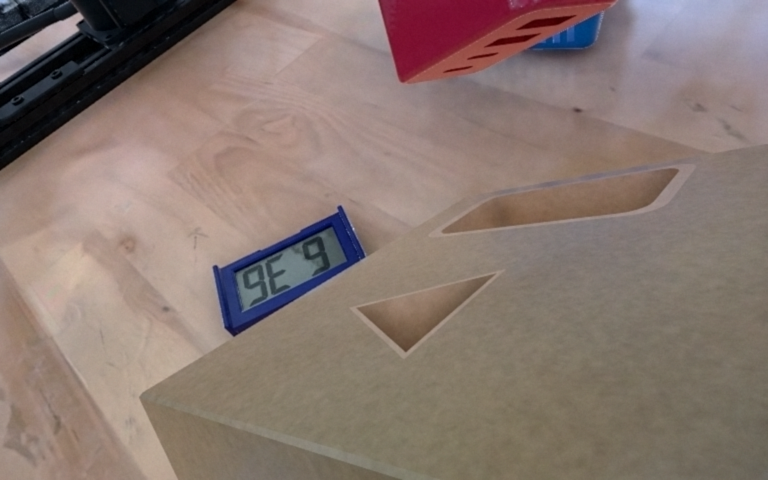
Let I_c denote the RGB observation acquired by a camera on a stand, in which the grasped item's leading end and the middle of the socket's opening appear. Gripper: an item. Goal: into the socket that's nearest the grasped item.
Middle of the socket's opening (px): x=552, y=202
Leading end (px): x=497, y=48
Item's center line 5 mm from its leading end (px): x=491, y=25
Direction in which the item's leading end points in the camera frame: [0.26, 0.96, 0.10]
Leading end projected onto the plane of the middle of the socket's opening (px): x=538, y=202

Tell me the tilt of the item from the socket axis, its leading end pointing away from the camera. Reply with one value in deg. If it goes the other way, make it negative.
-7

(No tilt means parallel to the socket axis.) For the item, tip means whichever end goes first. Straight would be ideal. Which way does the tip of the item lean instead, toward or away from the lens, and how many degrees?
Toward the lens, 7°

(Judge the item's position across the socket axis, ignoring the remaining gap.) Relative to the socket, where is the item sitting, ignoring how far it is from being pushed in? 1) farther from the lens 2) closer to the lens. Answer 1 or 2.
1

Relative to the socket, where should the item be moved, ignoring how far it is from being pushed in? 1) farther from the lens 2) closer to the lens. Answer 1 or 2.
2

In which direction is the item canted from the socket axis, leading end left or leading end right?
Left

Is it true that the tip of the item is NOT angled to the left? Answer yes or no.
no

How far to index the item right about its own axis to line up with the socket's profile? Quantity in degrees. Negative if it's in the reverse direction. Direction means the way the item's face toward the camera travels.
17

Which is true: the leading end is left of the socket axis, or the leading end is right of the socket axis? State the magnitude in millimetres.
Left, 2.8 mm

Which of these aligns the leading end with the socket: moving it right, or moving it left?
Right
